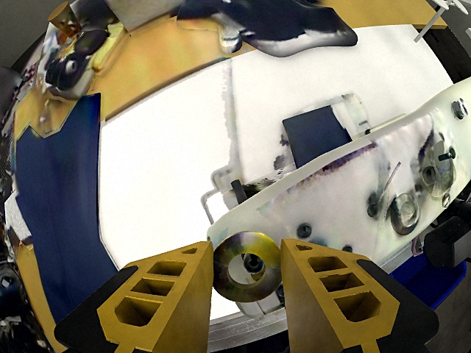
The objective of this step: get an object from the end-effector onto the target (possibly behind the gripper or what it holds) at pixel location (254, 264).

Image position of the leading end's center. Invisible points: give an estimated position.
(245, 267)
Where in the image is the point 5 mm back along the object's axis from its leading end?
(245, 271)
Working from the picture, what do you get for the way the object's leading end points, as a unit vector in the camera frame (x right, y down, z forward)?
[0.05, 0.06, 1.00]
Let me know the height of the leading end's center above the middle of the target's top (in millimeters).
11.4 mm
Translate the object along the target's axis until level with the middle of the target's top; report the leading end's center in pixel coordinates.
(246, 261)
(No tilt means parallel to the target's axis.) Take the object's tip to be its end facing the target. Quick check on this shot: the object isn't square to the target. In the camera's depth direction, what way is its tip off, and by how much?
Toward the camera, 5°
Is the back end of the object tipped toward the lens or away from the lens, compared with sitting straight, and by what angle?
Away from the lens, 5°
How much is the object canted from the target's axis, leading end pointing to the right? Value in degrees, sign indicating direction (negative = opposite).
0
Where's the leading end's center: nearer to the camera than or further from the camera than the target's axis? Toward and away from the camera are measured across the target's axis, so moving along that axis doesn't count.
Nearer
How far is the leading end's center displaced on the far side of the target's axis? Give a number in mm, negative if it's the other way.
-1.8
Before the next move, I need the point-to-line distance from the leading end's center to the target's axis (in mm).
4.5 mm
